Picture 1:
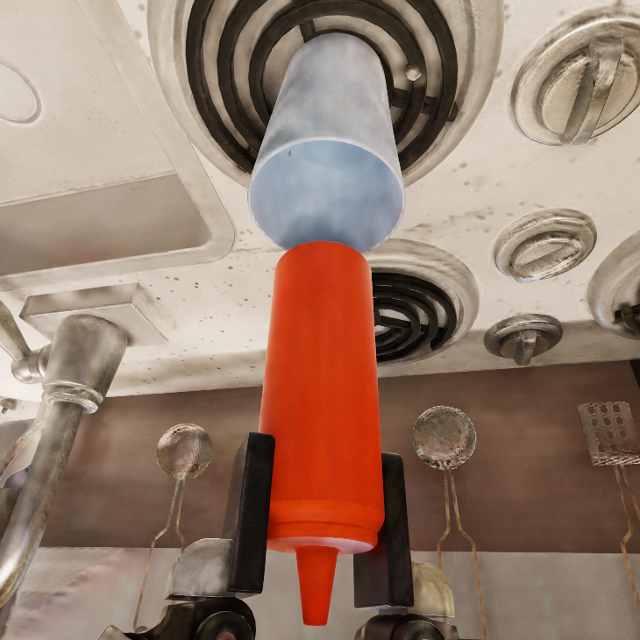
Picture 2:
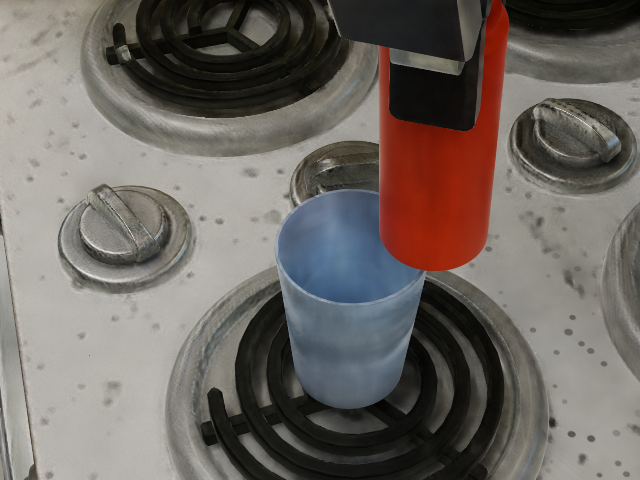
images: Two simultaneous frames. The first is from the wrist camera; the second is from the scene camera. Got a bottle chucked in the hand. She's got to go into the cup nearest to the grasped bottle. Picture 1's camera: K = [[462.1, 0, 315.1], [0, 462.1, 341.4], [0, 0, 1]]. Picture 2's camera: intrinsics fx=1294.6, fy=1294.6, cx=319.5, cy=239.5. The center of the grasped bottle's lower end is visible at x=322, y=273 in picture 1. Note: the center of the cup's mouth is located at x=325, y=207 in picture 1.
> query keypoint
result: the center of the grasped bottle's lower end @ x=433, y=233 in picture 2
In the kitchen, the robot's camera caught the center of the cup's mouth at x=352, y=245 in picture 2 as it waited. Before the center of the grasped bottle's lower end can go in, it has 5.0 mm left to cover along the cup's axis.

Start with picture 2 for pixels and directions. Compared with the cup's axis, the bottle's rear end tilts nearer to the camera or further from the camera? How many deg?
Further, 1.1°
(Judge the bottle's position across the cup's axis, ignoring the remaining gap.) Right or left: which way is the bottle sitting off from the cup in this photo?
right
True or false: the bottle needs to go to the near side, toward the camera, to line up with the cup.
True
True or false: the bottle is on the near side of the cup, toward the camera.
False
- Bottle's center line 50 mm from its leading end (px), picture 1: x=320, y=405
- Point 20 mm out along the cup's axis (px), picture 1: x=323, y=256
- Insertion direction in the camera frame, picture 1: [0.04, -0.85, 0.53]
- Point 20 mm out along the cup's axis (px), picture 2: x=352, y=201
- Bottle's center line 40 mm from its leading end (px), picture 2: x=438, y=137
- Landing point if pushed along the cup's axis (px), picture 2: x=432, y=244
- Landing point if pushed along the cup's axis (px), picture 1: x=323, y=262
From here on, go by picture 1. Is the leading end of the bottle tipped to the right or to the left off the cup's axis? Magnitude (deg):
Left, 1.1°
